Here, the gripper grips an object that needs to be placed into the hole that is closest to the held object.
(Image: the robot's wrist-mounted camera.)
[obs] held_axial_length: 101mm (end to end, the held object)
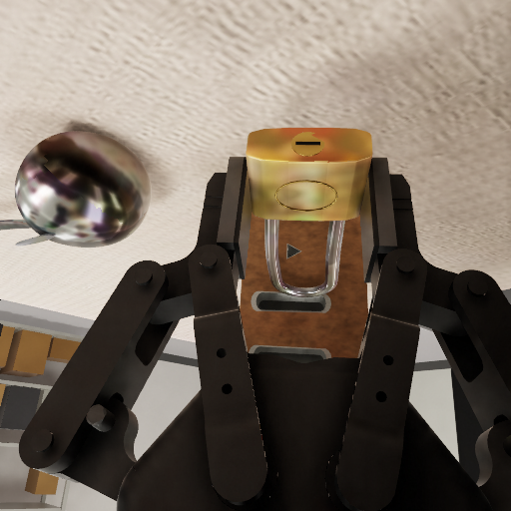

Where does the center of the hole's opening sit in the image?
(290, 301)

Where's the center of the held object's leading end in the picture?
(303, 295)

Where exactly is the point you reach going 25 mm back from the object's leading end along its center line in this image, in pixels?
(304, 268)

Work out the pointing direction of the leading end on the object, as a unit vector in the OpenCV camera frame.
[0.07, 0.54, 0.84]

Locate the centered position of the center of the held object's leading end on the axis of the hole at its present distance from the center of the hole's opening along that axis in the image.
(290, 294)

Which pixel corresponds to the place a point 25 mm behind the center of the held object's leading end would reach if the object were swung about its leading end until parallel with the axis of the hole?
(304, 277)

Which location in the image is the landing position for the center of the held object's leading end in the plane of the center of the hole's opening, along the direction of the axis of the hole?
(303, 302)

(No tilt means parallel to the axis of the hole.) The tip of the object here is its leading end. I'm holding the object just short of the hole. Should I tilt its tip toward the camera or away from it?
Away from the camera.

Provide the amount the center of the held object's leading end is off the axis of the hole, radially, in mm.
6.4
